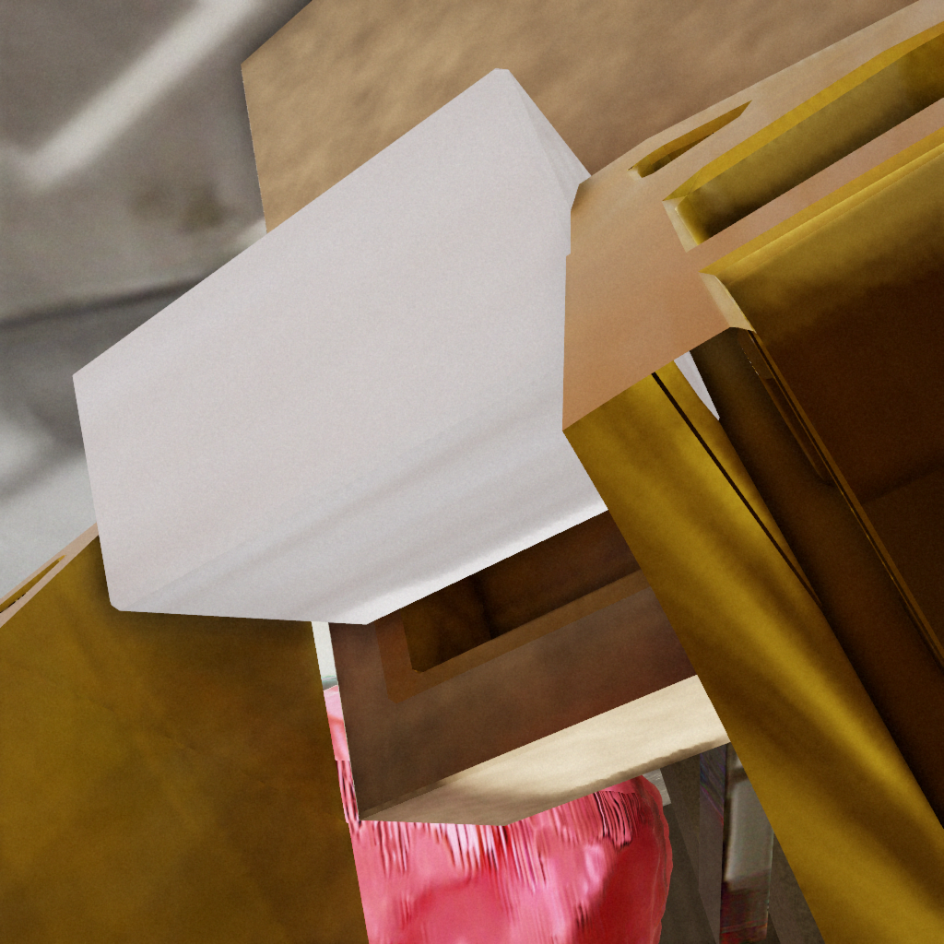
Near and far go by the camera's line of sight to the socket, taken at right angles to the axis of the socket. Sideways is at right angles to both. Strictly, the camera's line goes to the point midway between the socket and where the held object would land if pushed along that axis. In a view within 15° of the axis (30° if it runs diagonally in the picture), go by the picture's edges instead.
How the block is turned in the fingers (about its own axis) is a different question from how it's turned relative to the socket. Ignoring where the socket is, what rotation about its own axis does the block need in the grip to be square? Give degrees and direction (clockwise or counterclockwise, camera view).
2° counterclockwise

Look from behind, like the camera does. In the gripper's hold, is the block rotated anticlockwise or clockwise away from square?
It's rotated clockwise by 2 degrees.

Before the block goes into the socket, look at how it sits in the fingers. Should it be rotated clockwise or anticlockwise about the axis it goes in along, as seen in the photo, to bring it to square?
It should be rotated anticlockwise.

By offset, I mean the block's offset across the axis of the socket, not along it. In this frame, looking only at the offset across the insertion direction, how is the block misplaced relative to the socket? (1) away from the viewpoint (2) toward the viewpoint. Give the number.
1

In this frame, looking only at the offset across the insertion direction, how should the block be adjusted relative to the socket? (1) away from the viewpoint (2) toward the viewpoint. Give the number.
2

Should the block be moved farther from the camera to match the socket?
No

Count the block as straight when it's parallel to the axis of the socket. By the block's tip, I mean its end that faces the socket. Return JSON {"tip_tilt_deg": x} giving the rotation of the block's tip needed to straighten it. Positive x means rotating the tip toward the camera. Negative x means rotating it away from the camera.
{"tip_tilt_deg": 9}

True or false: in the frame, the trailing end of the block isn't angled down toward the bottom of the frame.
False

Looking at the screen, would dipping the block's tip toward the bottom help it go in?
Yes
